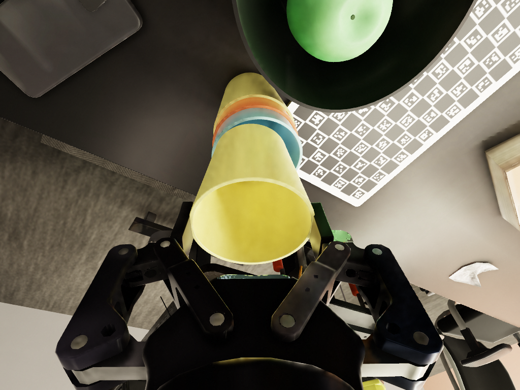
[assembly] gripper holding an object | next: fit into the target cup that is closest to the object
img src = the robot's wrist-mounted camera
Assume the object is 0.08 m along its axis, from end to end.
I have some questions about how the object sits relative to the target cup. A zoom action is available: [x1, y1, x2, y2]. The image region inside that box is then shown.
[110, 20, 330, 240]
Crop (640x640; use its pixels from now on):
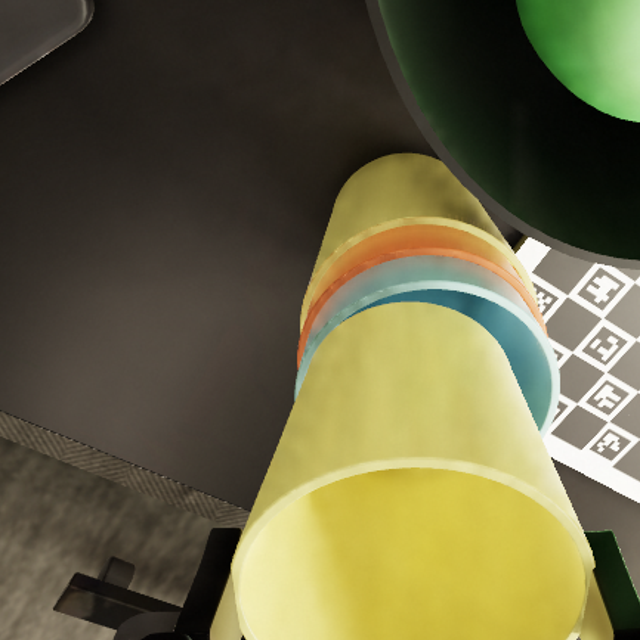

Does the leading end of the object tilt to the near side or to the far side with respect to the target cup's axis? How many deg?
Far side, 1°

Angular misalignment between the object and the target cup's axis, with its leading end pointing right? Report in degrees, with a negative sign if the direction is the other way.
3

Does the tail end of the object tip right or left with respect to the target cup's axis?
Left

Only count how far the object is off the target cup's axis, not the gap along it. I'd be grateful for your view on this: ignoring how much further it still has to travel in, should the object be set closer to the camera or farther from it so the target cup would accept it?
farther

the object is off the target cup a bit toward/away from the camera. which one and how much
toward, 9 mm
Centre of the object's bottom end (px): (409, 391)
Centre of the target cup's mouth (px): (428, 401)
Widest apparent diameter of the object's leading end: 204 px
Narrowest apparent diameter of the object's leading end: 171 px
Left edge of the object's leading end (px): (308, 401)
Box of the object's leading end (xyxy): [308, 299, 511, 470]
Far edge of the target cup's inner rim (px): (439, 494)
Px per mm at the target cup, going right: 3.4
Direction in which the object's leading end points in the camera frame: [-0.03, -0.66, 0.75]
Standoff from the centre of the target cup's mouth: 7 mm
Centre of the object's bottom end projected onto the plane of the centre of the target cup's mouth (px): (408, 378)
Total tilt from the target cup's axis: 3°
